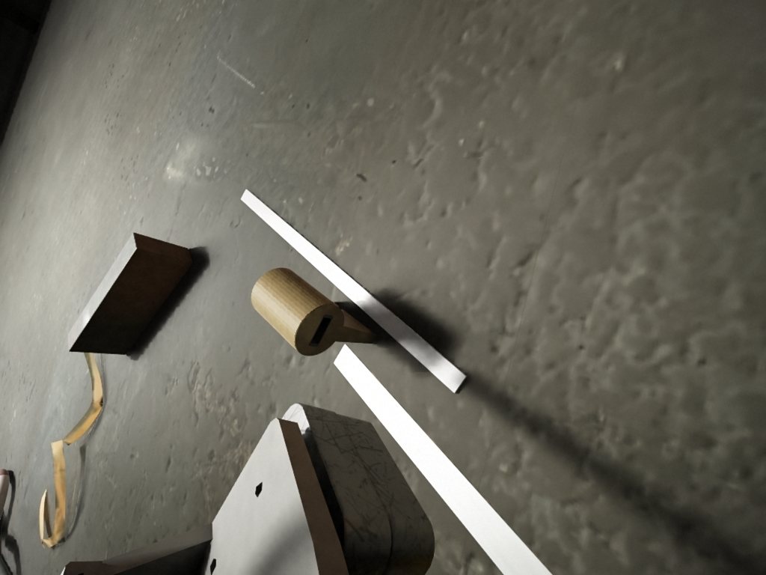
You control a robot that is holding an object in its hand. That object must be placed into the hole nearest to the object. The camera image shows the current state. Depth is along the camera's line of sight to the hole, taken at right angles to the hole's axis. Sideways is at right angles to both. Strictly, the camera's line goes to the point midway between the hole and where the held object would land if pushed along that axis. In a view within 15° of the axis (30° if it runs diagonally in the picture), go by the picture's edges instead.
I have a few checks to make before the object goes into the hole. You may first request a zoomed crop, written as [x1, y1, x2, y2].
[290, 300, 390, 400]
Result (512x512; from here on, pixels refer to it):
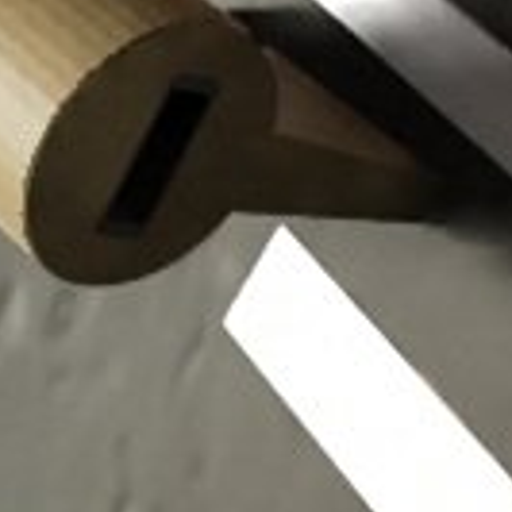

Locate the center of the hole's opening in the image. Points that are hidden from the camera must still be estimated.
(158, 157)

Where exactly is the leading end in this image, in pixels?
(258, 276)

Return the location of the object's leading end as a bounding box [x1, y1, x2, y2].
[223, 225, 293, 326]

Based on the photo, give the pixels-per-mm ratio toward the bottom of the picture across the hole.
7.9

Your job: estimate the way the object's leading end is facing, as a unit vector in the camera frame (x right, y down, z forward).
[-0.55, -0.42, 0.73]

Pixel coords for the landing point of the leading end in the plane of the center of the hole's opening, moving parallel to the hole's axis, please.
(141, 172)

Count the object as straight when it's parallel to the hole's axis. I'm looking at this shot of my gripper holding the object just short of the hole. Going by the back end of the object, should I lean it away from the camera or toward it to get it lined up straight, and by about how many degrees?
Away from the camera, 8.9°

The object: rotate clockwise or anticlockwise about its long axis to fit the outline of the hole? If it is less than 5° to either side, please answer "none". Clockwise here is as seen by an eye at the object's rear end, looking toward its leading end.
none

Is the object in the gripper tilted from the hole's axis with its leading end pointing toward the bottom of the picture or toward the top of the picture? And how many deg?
up, 5.5°

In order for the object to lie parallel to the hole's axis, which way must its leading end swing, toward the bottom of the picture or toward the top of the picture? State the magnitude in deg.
down, 5.5°

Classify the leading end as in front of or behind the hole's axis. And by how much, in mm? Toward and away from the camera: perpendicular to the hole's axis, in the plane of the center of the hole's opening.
in front, 1 mm
